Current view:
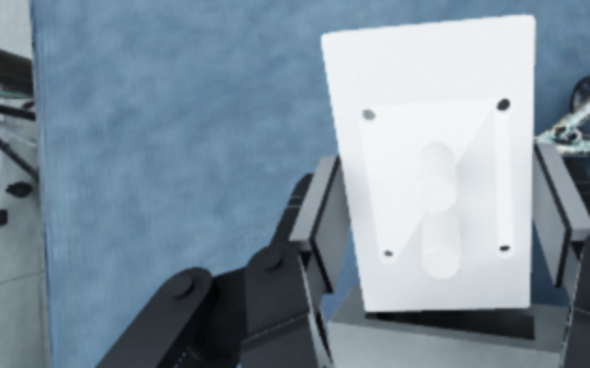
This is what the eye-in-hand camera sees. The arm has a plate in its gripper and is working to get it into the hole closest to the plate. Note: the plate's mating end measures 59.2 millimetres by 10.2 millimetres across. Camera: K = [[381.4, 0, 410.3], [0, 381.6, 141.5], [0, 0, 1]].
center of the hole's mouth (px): (446, 317)
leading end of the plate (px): (445, 300)
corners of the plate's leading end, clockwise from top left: (369, 292), (523, 288), (530, 308), (365, 312)
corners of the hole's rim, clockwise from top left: (374, 297), (533, 316), (535, 340), (363, 318)
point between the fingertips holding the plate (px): (436, 176)
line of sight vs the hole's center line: 51 deg
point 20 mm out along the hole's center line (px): (443, 268)
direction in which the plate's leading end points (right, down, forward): [0.09, 0.94, 0.33]
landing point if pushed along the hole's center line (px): (446, 310)

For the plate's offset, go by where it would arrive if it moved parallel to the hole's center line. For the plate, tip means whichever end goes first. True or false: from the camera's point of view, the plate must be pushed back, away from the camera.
False

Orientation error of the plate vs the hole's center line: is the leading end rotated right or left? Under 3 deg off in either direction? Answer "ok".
ok

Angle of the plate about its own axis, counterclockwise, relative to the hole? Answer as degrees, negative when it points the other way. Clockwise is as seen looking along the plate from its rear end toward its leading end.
12

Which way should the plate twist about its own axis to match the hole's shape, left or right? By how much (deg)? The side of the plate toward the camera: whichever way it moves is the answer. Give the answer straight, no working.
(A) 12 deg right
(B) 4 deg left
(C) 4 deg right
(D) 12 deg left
D

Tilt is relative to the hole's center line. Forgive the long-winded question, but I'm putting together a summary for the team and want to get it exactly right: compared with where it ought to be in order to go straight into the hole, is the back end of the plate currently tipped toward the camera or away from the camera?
Toward

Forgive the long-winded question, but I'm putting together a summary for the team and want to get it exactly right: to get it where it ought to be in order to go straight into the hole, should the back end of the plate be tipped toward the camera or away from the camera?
Away

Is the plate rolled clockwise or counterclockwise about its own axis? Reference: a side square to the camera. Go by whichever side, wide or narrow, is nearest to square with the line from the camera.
clockwise
